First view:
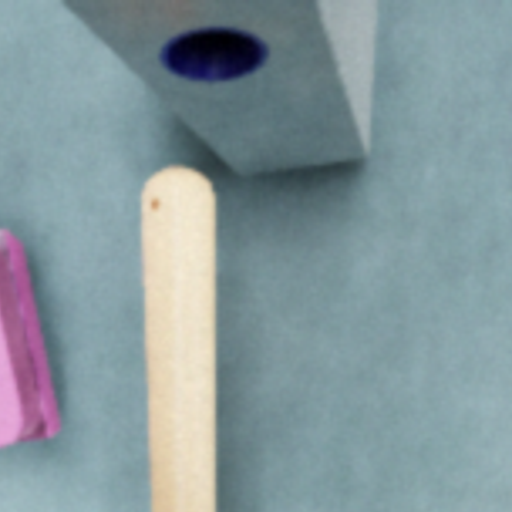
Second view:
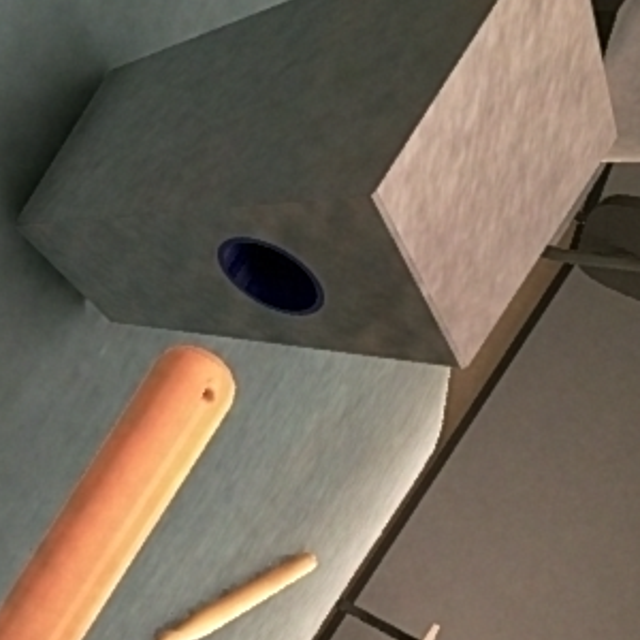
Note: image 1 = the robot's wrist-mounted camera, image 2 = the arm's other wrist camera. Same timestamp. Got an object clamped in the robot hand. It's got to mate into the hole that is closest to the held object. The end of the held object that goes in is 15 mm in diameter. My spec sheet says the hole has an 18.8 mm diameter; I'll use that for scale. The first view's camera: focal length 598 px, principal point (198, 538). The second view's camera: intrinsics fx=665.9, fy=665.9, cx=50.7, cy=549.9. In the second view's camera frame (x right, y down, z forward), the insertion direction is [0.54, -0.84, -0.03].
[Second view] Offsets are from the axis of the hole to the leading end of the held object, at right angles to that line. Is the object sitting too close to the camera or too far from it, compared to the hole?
Too close
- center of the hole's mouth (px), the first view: (214, 56)
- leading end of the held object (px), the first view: (177, 171)
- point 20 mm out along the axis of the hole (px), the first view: (214, 171)
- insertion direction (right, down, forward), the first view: [-0.01, -0.96, -0.27]
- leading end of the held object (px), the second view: (208, 357)
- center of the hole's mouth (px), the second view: (269, 278)
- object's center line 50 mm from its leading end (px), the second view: (52, 603)
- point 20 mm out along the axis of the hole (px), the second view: (209, 371)
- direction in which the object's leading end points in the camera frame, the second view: [0.53, -0.84, -0.02]
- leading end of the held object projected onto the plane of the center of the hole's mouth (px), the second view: (274, 254)
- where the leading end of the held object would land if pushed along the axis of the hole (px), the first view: (174, 51)

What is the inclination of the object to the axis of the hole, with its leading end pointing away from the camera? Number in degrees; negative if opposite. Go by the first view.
0

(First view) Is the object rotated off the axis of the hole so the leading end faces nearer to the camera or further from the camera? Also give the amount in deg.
0 degrees
